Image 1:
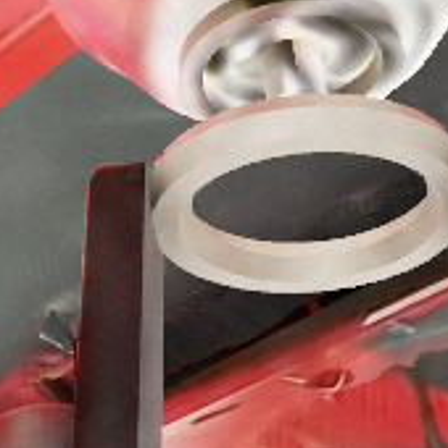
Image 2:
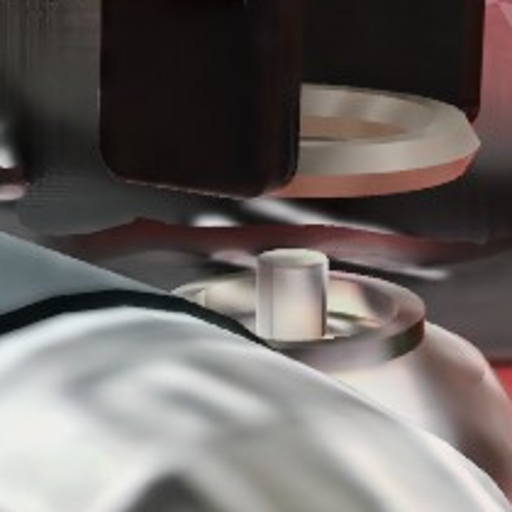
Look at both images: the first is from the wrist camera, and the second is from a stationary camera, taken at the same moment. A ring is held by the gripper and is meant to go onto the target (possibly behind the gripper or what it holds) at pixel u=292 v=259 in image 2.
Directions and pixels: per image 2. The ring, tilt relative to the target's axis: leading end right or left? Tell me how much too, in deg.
1 degree left

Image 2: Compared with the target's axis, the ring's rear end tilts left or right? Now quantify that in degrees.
1 degree right
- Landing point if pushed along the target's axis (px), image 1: (296, 109)
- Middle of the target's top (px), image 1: (299, 108)

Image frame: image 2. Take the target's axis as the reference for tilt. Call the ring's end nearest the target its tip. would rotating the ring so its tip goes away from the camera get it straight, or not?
yes
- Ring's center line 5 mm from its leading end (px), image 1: (311, 218)
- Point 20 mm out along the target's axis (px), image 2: (292, 85)
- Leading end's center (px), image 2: (293, 162)
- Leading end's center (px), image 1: (308, 182)
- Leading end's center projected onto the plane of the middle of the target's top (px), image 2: (293, 258)

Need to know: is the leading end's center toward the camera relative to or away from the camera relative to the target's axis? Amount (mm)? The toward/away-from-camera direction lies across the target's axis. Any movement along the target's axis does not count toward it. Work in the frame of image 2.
0.4 mm away

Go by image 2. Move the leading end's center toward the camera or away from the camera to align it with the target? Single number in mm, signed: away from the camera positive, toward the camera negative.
-0.4
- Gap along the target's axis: 11.1 mm
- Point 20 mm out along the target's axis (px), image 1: (322, 245)
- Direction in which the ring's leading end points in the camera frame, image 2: [-0.02, 0.97, 0.26]
